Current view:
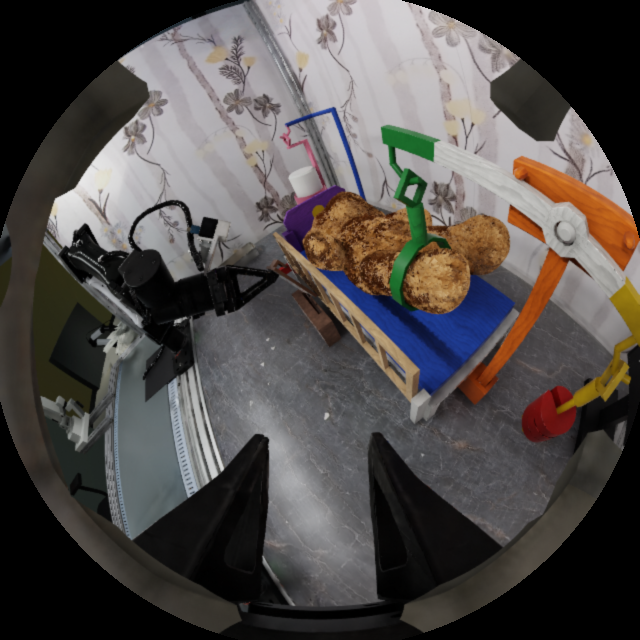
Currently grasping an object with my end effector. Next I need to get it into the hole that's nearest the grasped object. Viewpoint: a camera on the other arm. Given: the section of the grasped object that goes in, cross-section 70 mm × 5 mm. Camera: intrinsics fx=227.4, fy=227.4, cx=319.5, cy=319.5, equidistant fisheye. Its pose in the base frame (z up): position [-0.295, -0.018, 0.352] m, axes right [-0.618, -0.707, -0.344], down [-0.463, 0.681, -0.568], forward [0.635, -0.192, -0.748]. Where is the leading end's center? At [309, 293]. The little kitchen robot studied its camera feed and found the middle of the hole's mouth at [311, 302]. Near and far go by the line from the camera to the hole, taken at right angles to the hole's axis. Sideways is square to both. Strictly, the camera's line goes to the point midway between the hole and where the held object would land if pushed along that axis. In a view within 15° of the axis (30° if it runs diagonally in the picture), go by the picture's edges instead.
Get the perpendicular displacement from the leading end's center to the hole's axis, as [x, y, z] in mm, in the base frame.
[6.4, 3.5, 0.0]

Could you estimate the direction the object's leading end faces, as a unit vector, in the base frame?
[-0.38, -0.31, -0.87]

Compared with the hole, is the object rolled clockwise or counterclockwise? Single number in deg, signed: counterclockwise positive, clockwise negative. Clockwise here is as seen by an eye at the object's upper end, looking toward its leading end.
11

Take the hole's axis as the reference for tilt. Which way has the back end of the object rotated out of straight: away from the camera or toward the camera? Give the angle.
Away from the camera, 17°

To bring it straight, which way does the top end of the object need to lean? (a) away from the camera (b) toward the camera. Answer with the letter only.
b

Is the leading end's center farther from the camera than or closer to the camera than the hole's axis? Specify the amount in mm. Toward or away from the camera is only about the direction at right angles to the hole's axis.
Unclear from this view: somewhere between 15.0 mm closer and 3.0 mm closer. I'd look again from closer, or from another side.

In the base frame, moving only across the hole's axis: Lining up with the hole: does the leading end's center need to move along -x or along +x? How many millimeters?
Unclear from this view: probably between 1.0 mm +x and 12.0 mm +x. I'd look again from closer, or from another side.

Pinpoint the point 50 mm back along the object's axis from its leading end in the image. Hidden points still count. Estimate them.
[286, 278]

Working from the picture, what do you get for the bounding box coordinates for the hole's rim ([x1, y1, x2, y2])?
[301, 291, 322, 314]

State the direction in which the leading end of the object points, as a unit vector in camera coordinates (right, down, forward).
[0.75, 0.46, 0.47]

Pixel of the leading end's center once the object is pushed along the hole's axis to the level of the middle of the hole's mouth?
[314, 302]

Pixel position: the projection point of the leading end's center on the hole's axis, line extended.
[305, 292]
